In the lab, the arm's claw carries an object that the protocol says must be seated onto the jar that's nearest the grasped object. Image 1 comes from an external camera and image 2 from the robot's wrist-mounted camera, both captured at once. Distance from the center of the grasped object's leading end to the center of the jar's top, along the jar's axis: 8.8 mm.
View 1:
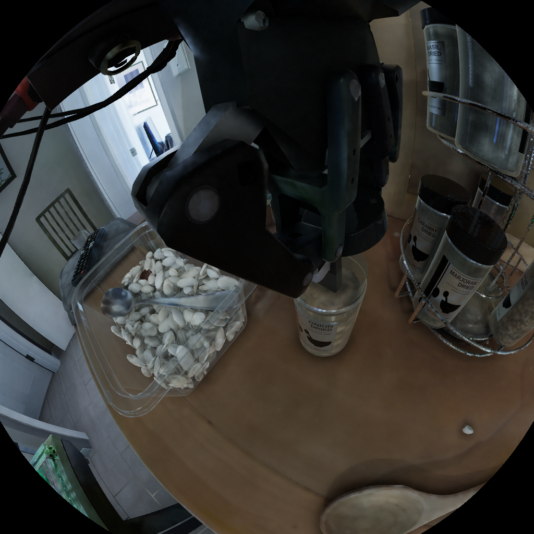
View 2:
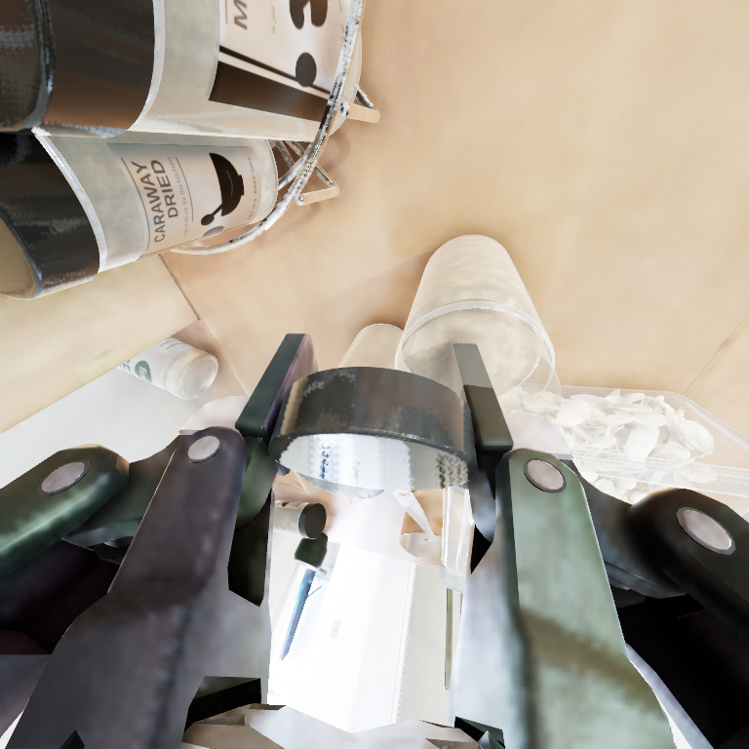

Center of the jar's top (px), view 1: (330, 264)
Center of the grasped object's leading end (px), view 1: (347, 227)
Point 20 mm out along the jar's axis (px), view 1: (331, 233)
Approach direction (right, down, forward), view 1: [0.18, 0.66, 0.73]
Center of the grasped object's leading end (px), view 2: (376, 418)
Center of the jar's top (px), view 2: (467, 403)
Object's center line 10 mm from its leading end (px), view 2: (371, 459)
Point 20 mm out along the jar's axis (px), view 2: (468, 476)
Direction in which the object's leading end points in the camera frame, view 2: [0.10, -0.83, 0.56]
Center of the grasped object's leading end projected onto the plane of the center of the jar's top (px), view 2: (384, 394)
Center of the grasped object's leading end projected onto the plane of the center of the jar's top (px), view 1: (346, 239)
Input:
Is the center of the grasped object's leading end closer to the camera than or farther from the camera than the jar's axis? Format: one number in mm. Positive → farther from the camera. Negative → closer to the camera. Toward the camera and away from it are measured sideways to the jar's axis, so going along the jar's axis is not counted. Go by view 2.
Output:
2.3
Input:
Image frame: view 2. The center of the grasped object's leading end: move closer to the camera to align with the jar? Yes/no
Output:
Yes
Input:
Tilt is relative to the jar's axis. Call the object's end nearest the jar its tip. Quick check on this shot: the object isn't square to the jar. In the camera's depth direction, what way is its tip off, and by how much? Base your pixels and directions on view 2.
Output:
Toward the camera, 16°
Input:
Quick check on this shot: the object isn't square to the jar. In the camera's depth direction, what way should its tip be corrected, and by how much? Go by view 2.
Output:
Away from the camera, 16°
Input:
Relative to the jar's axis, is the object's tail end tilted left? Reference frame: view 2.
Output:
No
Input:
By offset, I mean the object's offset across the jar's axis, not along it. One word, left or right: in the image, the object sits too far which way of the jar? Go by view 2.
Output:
left
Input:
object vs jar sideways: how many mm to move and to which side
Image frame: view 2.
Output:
21.4 mm, right
